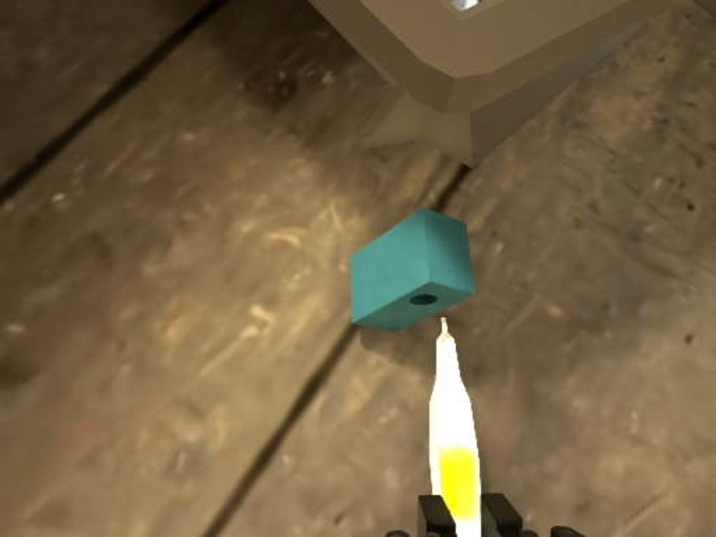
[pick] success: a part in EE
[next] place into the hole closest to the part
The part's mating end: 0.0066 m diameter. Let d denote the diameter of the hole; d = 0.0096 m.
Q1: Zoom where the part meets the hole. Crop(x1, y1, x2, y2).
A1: crop(370, 240, 520, 390)
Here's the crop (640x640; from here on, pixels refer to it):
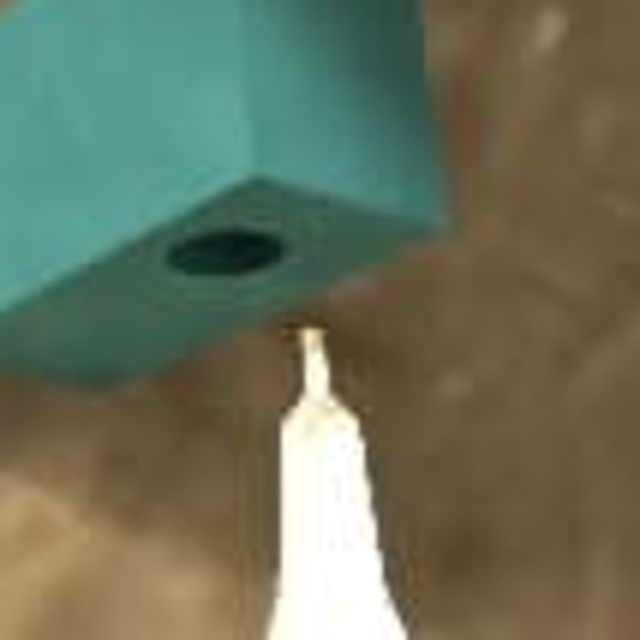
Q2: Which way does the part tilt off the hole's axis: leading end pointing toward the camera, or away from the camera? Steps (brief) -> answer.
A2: If it were straight, the part would be seen about 69° from end-on
It's seen about 75° from end-on
Its rear end leans 75 - 69 = 6° away from the camera, so its leading end points toward the camera
So: Toward
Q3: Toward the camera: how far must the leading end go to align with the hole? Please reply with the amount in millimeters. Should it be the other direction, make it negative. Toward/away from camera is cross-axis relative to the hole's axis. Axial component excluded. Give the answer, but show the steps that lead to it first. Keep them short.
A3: Leading end at [312, 331], hole at [225, 254]
Gap along the axis ≈ 5.6 mm
Pushed straight in, it lands at [306, 267]
Its miss has a component of 19.7 px away from the camera
Scale that way ≈ 4.69 px/mm
Offset = 19.7 / 4.69 = 4.2 mm
So: 4.2
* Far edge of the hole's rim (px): [228, 276]
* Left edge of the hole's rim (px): [165, 259]
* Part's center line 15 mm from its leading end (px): [326, 515]
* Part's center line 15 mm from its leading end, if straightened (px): [329, 509]
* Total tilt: 6°
